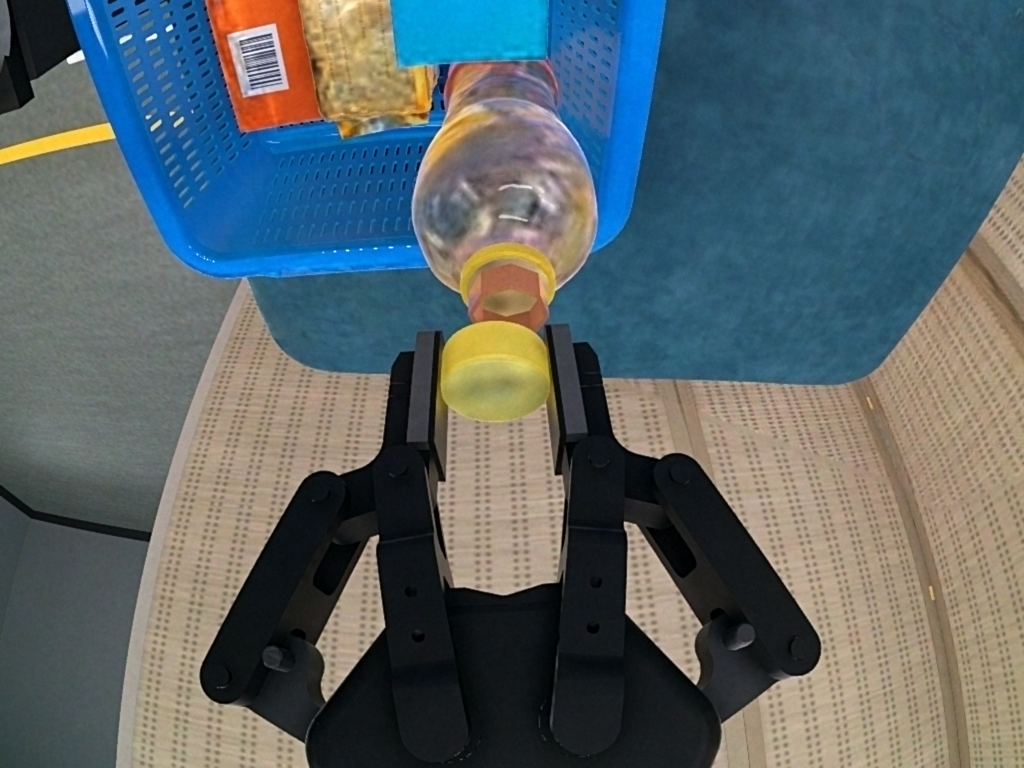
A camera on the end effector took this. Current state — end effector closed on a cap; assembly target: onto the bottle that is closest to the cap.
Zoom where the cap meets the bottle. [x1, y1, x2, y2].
[400, 250, 580, 430]
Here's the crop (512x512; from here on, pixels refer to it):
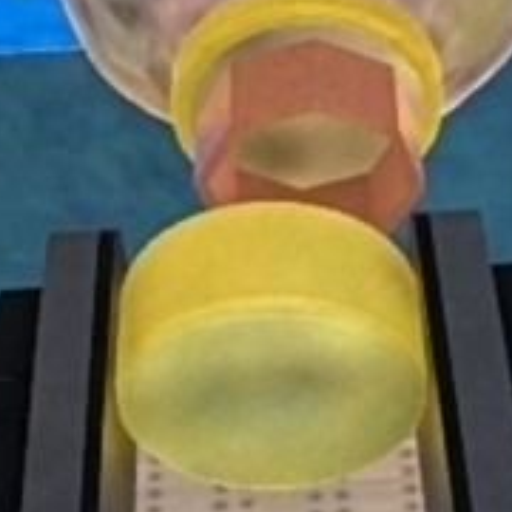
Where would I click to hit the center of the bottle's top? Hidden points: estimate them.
(310, 185)
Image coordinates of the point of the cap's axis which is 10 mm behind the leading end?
(271, 378)
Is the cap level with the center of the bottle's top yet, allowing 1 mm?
No
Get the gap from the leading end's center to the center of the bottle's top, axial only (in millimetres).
14.6 mm
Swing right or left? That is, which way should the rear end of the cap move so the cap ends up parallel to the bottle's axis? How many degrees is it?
0°
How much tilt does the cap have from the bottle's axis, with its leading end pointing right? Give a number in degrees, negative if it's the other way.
0
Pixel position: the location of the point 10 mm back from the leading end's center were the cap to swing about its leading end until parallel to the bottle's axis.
(270, 378)
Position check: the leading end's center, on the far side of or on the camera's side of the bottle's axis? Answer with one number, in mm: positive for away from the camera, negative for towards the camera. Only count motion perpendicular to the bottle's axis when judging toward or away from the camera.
0.8
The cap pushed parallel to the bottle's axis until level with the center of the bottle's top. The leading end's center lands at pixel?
(268, 191)
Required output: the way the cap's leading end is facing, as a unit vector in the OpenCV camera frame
[-0.03, -0.80, 0.60]
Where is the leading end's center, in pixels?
(269, 297)
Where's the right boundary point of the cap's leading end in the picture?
(418, 293)
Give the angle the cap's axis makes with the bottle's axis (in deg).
0°
